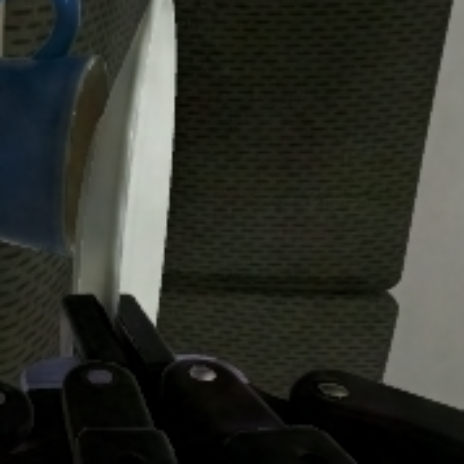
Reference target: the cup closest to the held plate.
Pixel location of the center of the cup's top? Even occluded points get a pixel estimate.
[89, 156]

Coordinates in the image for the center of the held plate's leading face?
[95, 229]

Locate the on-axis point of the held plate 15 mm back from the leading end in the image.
[147, 235]

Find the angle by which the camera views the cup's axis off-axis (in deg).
80°

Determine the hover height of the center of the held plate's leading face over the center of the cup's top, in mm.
4.9 mm

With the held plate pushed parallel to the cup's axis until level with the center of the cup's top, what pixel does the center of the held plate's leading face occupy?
[79, 227]

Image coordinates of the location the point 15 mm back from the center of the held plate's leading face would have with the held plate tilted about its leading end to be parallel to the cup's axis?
[147, 236]

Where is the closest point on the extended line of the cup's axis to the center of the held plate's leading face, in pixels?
[105, 158]

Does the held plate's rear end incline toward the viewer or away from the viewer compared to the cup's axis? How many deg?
away, 1°

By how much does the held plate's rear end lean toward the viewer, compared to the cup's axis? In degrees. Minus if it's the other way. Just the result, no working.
-1

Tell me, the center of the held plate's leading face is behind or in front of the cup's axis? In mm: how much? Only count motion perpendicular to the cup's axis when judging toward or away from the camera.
Unclear from this view: somewhere between 9.0 mm in front and 9.0 mm behind. I'd look again from closer, or from another side.
